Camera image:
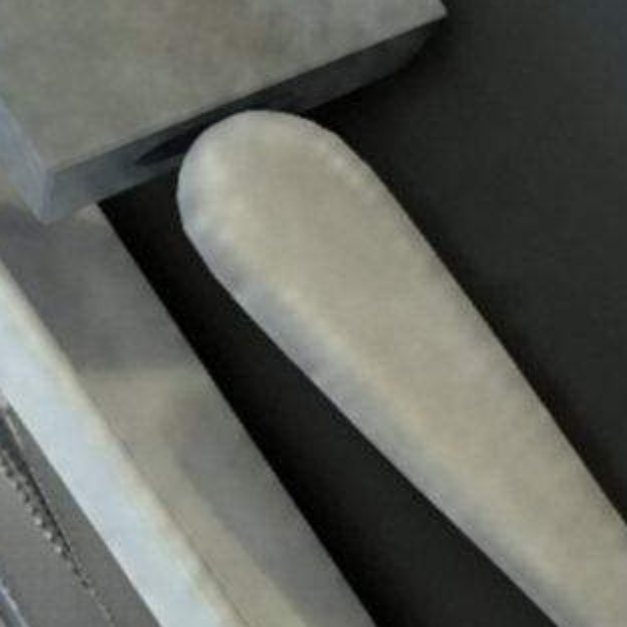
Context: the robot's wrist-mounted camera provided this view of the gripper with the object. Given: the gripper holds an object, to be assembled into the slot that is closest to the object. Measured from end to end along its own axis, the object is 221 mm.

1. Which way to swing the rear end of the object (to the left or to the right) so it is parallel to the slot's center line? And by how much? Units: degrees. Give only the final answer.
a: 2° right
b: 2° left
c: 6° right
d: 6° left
d
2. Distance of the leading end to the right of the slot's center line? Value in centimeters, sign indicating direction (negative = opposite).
-0.03
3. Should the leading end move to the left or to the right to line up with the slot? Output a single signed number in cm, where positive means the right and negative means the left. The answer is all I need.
0.03
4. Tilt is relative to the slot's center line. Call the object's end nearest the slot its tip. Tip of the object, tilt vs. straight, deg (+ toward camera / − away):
-2°
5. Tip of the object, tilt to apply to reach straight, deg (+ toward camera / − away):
2°
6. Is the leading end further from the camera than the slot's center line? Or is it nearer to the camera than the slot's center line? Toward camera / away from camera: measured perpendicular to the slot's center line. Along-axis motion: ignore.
nearer
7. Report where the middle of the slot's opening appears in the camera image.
[223, 126]
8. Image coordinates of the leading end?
[218, 124]
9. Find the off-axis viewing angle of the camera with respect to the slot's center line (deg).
73°
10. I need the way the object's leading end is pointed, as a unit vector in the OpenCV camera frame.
[-0.64, -0.76, 0.02]
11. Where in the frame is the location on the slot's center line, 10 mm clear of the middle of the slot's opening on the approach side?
[273, 200]
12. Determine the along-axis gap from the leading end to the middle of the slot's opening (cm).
0.23 cm
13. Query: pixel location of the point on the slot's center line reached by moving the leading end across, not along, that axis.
[234, 143]
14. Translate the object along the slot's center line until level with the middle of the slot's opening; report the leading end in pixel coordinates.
[206, 105]
